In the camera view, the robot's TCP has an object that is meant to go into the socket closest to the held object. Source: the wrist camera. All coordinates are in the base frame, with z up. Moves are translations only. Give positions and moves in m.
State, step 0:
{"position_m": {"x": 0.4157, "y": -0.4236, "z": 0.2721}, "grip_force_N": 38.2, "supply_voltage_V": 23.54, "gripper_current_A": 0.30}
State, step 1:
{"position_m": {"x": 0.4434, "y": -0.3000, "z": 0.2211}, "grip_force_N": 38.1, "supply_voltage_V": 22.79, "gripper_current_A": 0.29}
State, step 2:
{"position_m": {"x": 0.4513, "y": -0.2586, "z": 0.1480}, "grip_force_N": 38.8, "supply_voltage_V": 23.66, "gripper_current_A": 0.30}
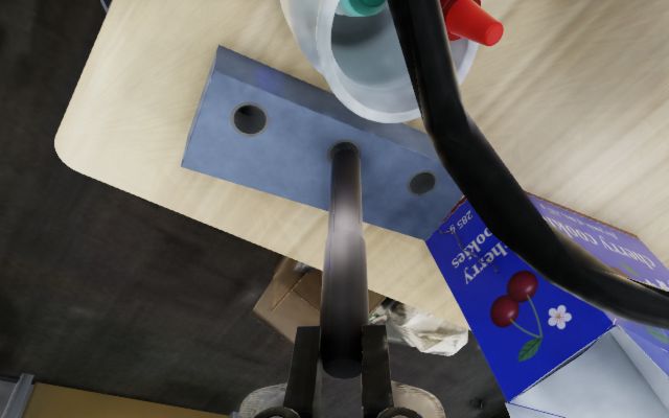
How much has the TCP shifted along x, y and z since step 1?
{"x": 0.0079, "y": 0.0414, "z": -0.0731}
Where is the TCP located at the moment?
{"x": 0.4513, "y": -0.2586, "z": 0.1480}
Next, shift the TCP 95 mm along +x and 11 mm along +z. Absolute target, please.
{"x": 0.5463, "y": -0.2586, "z": 0.1590}
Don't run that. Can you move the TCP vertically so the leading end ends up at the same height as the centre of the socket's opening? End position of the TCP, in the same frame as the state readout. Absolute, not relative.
{"x": 0.4513, "y": -0.2586, "z": 0.1425}
